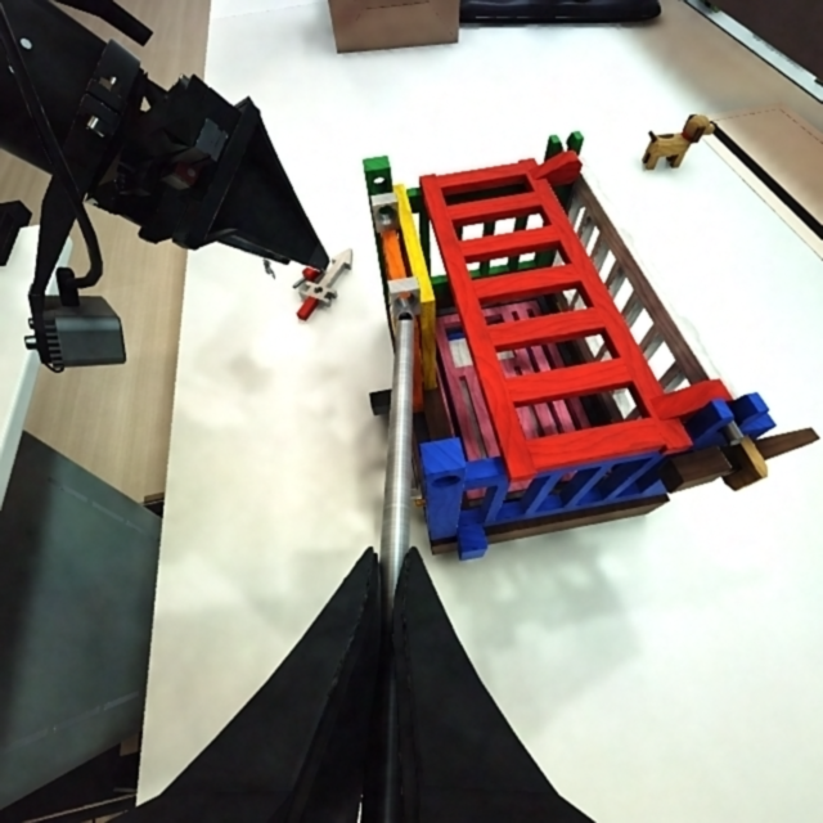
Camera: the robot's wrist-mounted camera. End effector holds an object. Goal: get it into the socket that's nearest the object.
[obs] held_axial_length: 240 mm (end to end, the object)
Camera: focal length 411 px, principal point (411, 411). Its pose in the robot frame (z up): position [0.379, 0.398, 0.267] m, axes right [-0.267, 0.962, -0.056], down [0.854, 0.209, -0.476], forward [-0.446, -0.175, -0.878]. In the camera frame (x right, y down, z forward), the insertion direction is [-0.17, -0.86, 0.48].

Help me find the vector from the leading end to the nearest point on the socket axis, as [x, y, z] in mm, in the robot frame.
[-0.3, 0.6, 3.4]
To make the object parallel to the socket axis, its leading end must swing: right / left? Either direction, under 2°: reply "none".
Left
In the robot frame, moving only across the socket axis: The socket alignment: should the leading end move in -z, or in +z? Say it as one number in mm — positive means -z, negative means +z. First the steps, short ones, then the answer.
Move right ≈ 1.0 mm, along [-0.43, 0.90, 0.08]
Move away from the camera ≈ -3.3 mm, along [-0.03, 0.08, -1.00]
z: 1.0 × 0.08 + -3.3 × -1.0 = 3.4 mm
=> -3.4
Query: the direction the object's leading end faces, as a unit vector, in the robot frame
[-0.93, -0.26, -0.27]
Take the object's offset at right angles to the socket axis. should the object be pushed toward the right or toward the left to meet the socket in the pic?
toward the right
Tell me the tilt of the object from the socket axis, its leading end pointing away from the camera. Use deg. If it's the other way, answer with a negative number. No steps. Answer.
16
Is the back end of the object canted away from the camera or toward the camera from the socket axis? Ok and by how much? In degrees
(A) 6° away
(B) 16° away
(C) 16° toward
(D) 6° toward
C
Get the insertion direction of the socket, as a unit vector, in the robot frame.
[-0.90, -0.43, -0.01]
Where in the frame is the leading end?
(406, 311)
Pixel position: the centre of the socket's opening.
(406, 301)
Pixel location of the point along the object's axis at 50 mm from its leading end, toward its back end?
(402, 382)
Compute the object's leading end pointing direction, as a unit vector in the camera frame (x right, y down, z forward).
[0.02, -0.72, 0.69]
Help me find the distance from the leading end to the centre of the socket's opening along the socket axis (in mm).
2.7 mm
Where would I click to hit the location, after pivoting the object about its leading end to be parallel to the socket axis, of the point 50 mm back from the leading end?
(425, 401)
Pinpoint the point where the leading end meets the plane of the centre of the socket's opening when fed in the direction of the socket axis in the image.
(405, 307)
